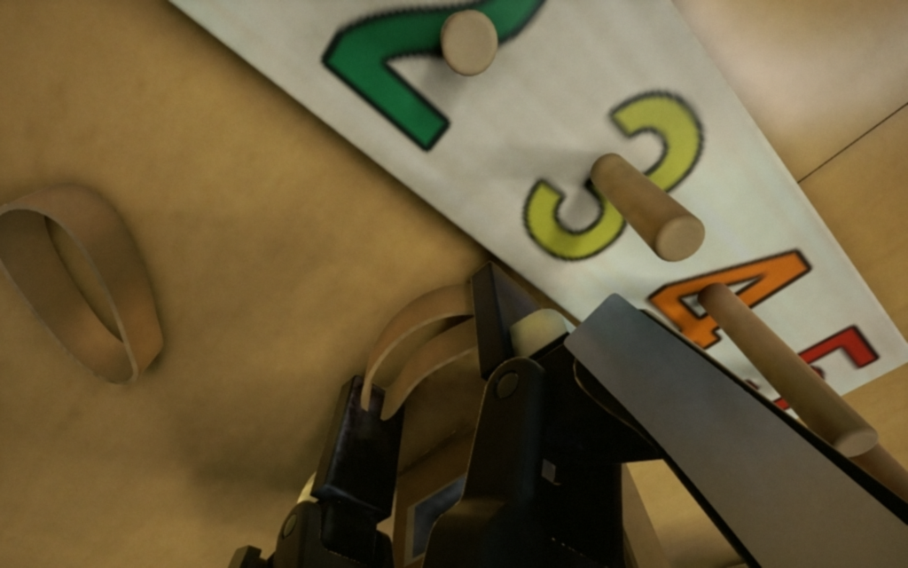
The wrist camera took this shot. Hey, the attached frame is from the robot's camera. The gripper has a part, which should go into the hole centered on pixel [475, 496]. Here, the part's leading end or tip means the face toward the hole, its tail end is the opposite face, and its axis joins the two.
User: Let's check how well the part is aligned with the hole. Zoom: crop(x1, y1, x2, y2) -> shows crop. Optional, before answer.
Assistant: crop(290, 58, 800, 568)
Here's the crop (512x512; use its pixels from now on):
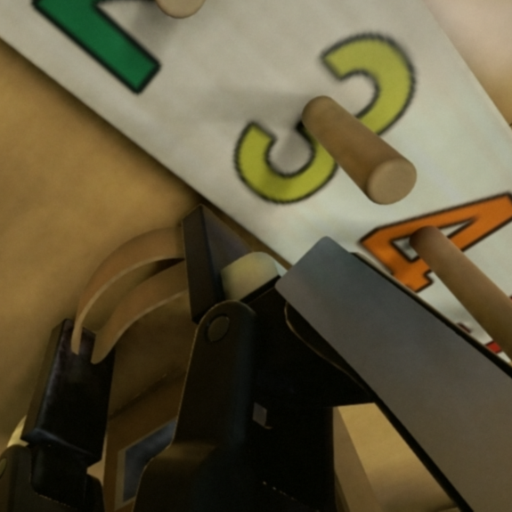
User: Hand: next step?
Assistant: Move the part 28 mm down in the image. Then slide it straight in.
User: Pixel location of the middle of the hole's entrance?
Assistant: (186, 439)
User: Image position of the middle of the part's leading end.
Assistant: (152, 307)
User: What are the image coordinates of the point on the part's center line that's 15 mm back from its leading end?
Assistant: (114, 281)
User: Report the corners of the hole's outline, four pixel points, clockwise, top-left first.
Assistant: (125, 450), (254, 372), (267, 425), (122, 502)
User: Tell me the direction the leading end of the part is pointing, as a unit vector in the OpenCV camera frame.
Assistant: [0.71, 0.57, 0.41]
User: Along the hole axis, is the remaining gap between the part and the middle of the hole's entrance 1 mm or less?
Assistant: No
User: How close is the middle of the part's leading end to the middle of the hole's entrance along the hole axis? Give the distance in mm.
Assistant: 34 mm
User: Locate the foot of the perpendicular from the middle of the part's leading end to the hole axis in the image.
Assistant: (101, 395)
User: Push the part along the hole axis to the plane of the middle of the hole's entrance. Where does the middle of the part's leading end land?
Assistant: (227, 358)
